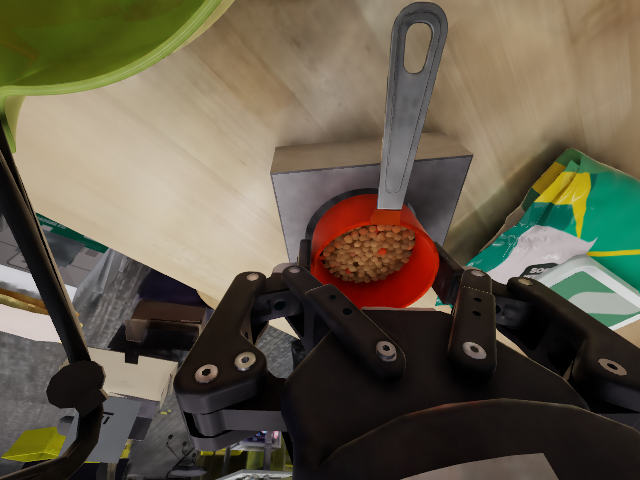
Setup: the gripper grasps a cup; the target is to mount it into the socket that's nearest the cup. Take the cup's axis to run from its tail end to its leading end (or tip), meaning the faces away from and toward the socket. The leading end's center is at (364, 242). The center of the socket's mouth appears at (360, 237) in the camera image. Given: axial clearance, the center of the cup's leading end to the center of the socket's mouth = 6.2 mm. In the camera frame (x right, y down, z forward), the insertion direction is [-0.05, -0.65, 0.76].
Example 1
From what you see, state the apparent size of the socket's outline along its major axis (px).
114 px
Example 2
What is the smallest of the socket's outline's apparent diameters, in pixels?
84 px
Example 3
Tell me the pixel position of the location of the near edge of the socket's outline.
(347, 191)
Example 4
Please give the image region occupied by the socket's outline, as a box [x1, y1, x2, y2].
[305, 188, 417, 274]
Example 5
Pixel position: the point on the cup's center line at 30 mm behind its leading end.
(372, 271)
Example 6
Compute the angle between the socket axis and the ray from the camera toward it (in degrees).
42 degrees
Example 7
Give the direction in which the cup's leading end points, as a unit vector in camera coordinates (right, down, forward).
[-0.01, -0.57, 0.82]
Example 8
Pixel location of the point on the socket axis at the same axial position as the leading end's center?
(362, 243)
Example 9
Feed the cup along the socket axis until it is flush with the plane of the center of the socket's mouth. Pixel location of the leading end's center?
(363, 236)
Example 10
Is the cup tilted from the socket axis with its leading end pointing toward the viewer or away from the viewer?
away
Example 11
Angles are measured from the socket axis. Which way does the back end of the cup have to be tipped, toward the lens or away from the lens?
Away from the lens
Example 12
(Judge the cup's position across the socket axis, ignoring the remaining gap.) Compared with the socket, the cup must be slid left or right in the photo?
Left
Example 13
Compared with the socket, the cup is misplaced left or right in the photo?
Right
